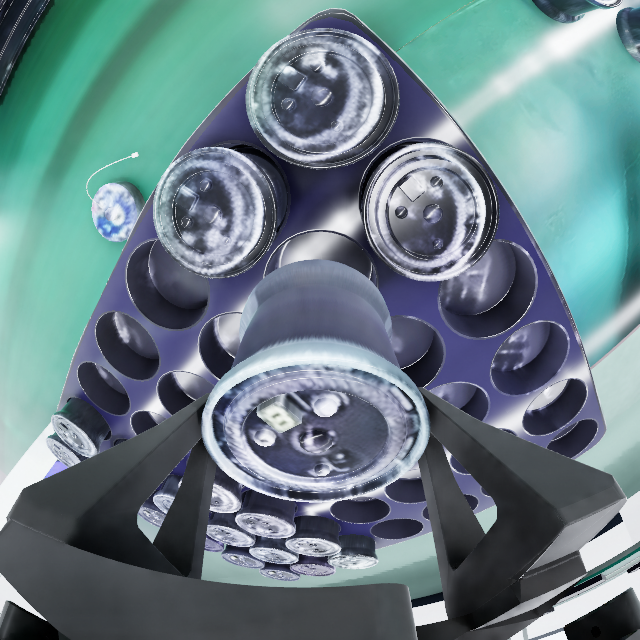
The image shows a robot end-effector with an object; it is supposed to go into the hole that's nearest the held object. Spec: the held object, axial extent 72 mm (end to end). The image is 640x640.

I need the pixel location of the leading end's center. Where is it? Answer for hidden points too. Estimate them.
(315, 327)
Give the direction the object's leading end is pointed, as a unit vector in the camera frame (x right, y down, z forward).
[-0.01, -0.50, 0.86]
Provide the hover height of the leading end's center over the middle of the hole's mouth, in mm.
59
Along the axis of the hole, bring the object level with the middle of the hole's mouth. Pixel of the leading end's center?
(324, 280)
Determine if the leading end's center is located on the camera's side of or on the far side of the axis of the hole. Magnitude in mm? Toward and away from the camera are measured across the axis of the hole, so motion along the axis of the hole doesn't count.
5 mm to the camera's side
